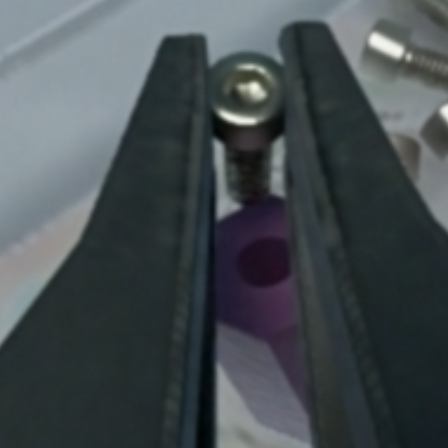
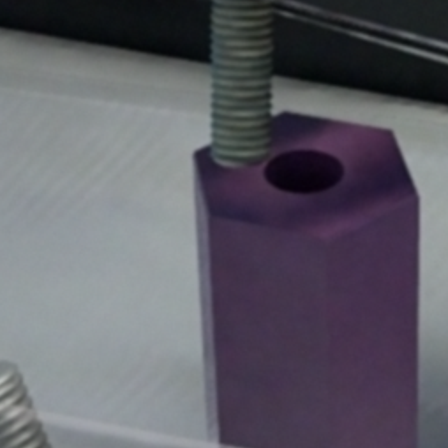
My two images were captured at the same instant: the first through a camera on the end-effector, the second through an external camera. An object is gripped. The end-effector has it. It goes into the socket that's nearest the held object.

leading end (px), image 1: (248, 188)
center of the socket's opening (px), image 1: (266, 261)
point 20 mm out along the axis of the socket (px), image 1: (226, 170)
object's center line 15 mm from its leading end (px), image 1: (247, 137)
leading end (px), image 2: (241, 161)
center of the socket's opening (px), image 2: (303, 171)
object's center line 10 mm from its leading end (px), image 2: (241, 60)
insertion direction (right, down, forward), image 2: [0.02, 0.88, 0.48]
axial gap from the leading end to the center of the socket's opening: 5.4 mm
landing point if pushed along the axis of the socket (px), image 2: (242, 208)
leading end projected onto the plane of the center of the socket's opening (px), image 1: (258, 211)
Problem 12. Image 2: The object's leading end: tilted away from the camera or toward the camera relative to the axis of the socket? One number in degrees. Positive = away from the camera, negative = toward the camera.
-19
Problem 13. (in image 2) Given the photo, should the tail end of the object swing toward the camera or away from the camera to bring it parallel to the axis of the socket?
toward
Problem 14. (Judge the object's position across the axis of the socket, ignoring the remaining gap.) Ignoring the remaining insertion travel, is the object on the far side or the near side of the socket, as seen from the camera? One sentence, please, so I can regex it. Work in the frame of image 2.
It is on the near side.
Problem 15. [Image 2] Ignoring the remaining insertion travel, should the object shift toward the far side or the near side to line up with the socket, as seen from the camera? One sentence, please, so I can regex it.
It should shift toward the far side.
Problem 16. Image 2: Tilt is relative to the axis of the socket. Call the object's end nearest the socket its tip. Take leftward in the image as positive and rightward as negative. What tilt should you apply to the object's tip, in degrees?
-2°
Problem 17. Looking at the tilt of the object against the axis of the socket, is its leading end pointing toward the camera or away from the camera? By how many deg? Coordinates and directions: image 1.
away, 17°
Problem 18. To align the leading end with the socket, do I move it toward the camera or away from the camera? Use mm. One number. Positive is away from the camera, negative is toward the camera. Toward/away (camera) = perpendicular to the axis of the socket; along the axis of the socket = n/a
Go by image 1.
-8.7
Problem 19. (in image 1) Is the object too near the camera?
No
